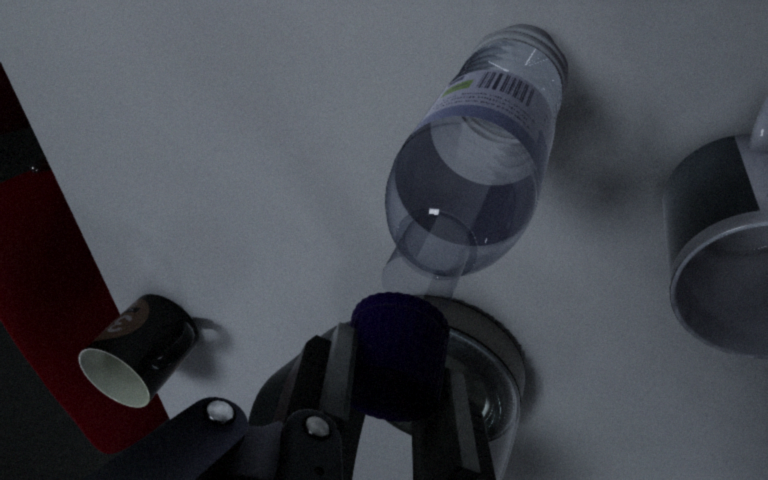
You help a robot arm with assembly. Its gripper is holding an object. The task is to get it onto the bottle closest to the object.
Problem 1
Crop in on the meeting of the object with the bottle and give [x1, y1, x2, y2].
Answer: [270, 60, 590, 380]
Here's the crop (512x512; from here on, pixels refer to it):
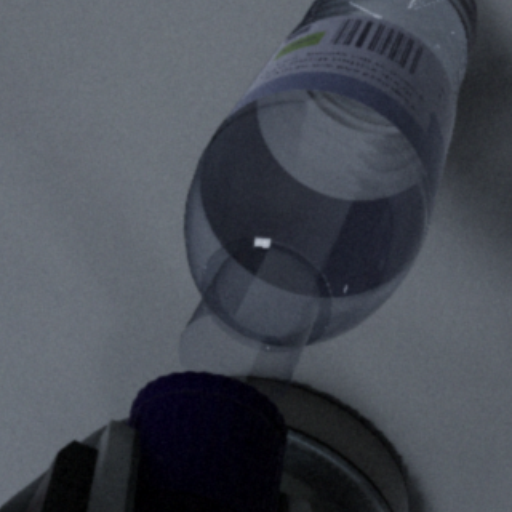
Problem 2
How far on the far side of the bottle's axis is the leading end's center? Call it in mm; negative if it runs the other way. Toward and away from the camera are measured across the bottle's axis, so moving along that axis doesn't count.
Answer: -2
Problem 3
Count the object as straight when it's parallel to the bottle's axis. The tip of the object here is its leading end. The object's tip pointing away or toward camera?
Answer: toward
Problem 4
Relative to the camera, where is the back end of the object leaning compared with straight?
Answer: Away from the camera
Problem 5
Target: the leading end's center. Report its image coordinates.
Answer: (209, 420)
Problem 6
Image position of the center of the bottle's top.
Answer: (264, 299)
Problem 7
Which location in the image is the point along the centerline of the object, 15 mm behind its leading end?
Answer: (194, 488)
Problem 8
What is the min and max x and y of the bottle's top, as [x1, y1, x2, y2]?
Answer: [199, 241, 332, 353]
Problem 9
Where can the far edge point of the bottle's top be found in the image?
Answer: (242, 345)
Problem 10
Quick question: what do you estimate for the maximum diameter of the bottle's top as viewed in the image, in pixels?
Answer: 137 px
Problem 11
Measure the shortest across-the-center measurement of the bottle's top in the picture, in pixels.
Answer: 106 px
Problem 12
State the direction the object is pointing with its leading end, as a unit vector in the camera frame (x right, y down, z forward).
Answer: [0.20, -0.70, 0.69]
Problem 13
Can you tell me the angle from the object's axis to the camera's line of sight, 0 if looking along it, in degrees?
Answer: 54 degrees
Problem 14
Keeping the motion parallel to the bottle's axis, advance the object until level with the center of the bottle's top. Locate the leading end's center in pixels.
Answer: (269, 293)
